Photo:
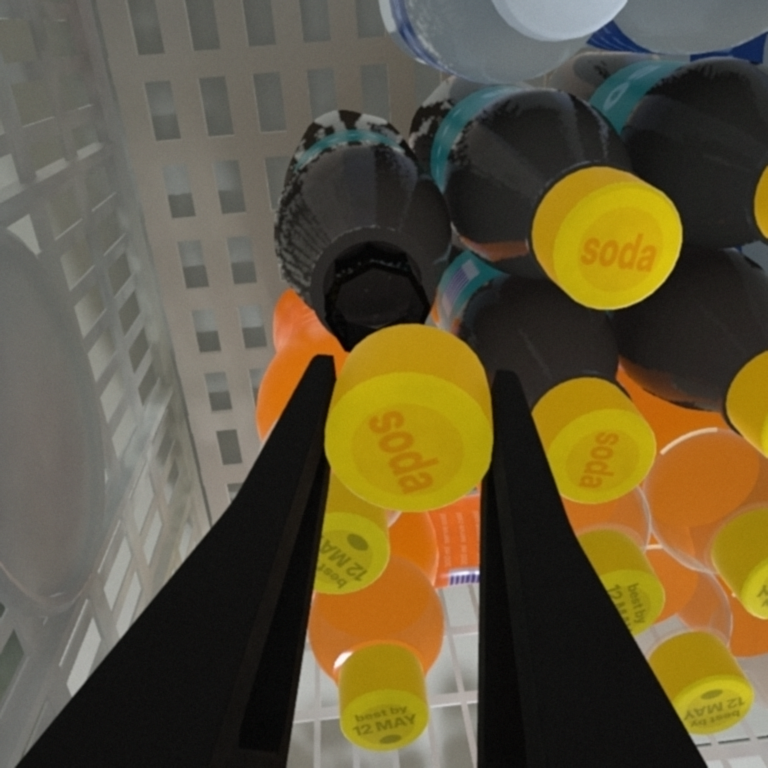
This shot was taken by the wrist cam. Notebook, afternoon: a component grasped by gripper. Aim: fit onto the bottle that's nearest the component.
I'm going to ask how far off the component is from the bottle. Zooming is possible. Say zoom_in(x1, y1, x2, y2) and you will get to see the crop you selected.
zoom_in(240, 110, 600, 470)
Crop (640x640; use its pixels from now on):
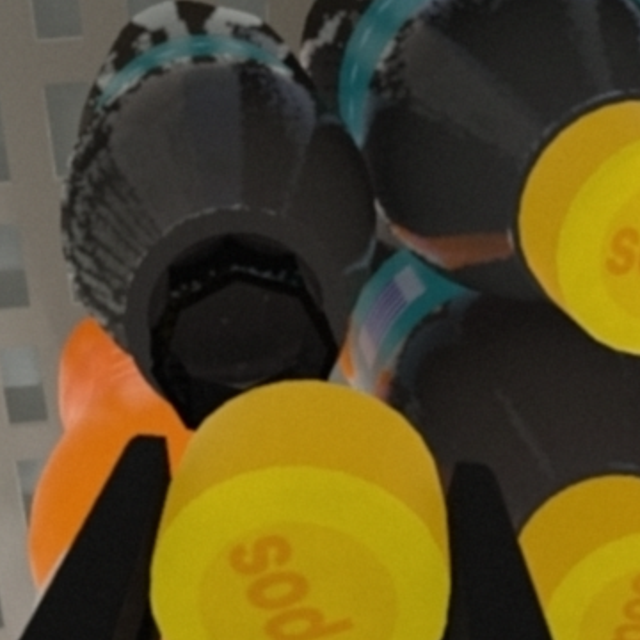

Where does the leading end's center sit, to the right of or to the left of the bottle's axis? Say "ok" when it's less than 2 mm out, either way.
right

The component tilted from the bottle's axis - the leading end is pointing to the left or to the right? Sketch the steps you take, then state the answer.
Leading end at [306, 501]
10 mm back along its center line: [302, 553]
If it were straight, that would be at [318, 548]
The difference has a component of 16.6 px to the left
At about 10.32 px/mm, that's 16.6 / 10.32 = 1.6 mm
Its tail end leans asin(1.6 / 10) = 9° that way, so its leading end points to the right
Answer: right

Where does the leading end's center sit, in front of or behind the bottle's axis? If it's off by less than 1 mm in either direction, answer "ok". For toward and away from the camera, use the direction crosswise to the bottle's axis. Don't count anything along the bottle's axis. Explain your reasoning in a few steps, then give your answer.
Leading end at [306, 501], bottle at [245, 361]
Gap along the axis ≈ 28.3 mm
Pushed straight on, it lands at [281, 396]
Its miss has a component of 42.3 px away from the viewer
Scale that way ≈ 7.53 px/mm
Offset = 42.3 / 7.53 = 5.6 mm
Answer: behind

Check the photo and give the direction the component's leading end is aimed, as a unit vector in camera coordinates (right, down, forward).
[0.08, -0.49, 0.87]

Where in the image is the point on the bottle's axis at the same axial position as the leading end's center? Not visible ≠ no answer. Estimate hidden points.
[264, 461]
